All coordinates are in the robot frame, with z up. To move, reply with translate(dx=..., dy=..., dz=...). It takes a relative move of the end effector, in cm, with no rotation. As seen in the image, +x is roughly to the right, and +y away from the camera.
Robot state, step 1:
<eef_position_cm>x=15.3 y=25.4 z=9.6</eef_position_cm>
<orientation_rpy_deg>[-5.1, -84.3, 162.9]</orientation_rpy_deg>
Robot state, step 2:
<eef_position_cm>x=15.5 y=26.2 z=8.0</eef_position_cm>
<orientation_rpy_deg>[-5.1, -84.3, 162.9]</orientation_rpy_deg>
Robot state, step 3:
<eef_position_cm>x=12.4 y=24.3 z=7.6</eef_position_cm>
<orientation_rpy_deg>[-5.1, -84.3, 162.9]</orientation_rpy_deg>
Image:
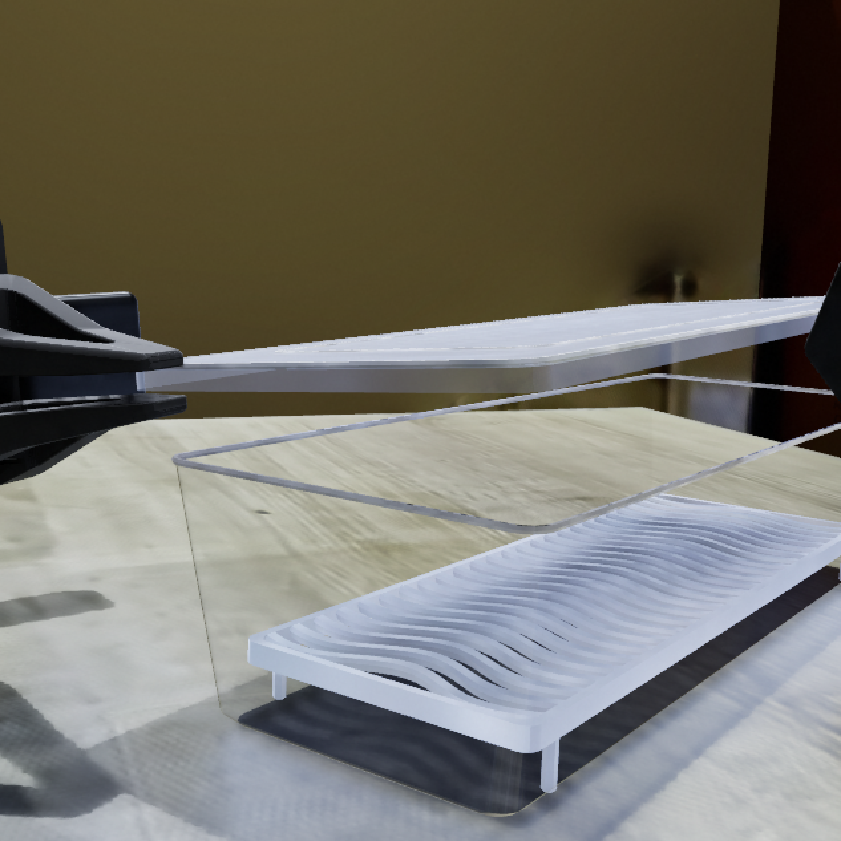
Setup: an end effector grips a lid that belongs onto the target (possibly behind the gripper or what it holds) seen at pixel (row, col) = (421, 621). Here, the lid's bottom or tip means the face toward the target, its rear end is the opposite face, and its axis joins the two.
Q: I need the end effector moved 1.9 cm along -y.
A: translate(dx=0.0, dy=-1.9, dz=0.0)

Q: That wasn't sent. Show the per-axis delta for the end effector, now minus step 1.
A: x=-2.9 y=-1.1 z=-2.0
